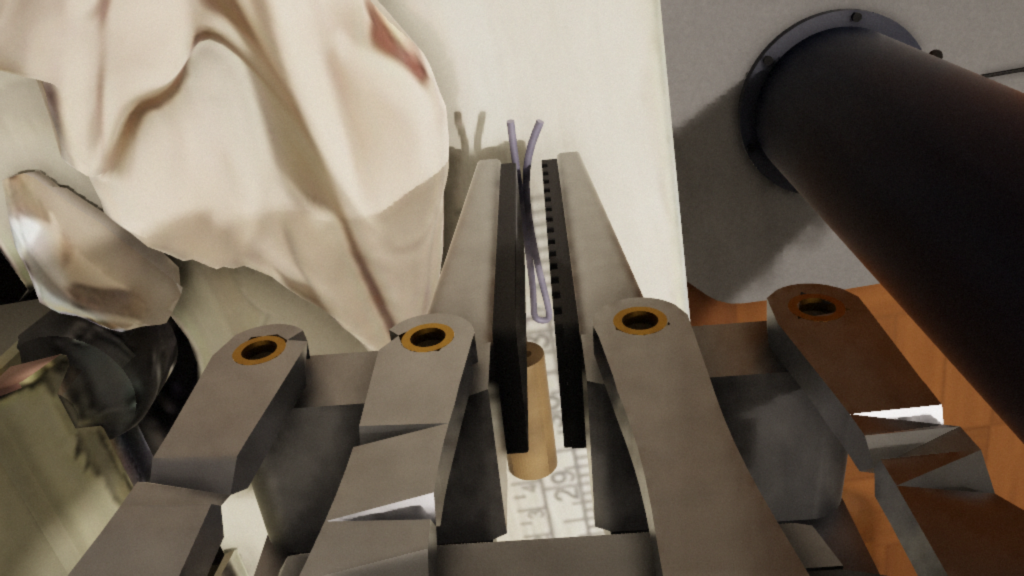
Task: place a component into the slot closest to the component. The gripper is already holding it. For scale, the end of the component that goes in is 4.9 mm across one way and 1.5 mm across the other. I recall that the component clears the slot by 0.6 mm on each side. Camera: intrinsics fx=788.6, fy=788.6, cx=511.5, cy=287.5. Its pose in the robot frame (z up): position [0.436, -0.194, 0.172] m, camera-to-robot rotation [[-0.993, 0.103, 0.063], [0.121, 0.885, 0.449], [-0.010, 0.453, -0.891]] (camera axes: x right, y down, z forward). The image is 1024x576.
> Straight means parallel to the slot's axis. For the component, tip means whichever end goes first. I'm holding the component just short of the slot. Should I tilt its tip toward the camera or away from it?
Toward the camera.

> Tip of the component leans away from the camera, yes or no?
Yes

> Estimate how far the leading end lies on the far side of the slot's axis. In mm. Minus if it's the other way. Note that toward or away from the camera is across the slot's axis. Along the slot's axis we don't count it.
+8.9

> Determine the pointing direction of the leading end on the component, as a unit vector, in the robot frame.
[-0.01, 0.98, -0.19]

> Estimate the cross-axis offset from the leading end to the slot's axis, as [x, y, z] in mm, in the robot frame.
[6.1, 0.0, 9.3]

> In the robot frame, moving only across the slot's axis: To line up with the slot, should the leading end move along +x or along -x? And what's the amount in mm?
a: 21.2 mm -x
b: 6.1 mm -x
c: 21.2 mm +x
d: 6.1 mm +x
d

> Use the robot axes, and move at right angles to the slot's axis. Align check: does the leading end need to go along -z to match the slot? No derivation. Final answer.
no

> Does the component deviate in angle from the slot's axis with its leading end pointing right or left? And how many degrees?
right, 1°

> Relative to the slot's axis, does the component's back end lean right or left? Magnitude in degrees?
left, 1°

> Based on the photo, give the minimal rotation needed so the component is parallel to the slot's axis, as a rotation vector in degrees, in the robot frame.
[11, 0, 0]
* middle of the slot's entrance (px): [517, 354]
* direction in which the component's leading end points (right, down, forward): [0.13, 0.78, 0.61]
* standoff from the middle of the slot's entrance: 2.1 mm
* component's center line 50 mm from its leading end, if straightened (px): [517, 105]
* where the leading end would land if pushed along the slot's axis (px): [544, 330]
